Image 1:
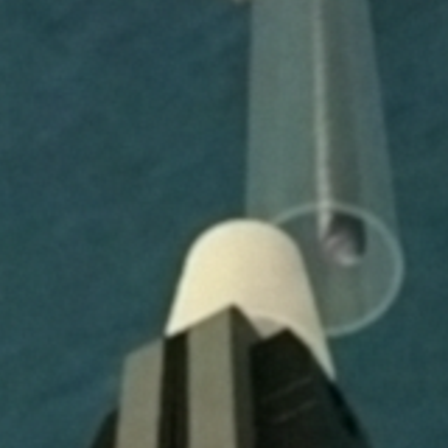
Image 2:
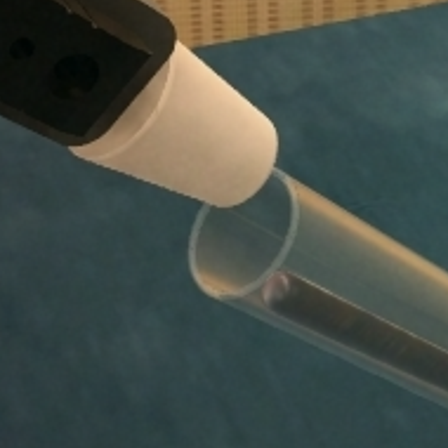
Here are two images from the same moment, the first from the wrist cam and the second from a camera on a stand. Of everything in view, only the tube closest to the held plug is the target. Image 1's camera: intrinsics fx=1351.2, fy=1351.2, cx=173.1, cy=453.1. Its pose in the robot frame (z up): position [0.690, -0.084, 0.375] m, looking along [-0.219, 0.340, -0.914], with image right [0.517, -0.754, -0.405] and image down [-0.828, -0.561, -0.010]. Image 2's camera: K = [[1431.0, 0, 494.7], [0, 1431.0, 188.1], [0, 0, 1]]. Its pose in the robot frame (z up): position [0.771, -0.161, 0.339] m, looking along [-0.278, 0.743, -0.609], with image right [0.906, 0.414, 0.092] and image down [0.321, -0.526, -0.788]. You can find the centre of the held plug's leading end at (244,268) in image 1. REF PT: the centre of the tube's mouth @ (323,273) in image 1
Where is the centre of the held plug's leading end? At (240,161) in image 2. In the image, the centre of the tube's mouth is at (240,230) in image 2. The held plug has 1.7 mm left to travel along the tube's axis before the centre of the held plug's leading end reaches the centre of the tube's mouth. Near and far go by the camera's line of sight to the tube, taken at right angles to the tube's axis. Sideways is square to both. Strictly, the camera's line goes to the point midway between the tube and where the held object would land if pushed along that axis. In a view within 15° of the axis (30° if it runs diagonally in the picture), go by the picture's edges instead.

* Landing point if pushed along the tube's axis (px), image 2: (248,165)
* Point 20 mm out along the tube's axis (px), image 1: (328,362)
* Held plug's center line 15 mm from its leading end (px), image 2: (170,120)

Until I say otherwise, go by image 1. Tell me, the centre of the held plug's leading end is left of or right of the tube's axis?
Left

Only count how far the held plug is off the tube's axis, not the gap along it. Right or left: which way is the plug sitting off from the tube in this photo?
left
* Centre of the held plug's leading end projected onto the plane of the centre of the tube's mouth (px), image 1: (244,261)
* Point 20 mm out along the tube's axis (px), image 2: (143,177)

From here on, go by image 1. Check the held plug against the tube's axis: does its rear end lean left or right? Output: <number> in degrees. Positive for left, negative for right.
-1
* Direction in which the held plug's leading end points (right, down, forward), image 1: [0.04, -0.64, 0.76]
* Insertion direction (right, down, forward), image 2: [0.53, 0.39, 0.76]

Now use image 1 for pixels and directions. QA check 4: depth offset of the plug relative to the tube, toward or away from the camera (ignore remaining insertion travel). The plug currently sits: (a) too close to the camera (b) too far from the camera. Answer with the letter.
a

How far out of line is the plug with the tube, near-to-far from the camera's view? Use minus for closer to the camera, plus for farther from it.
-2.1 mm
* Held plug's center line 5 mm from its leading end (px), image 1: (244,289)
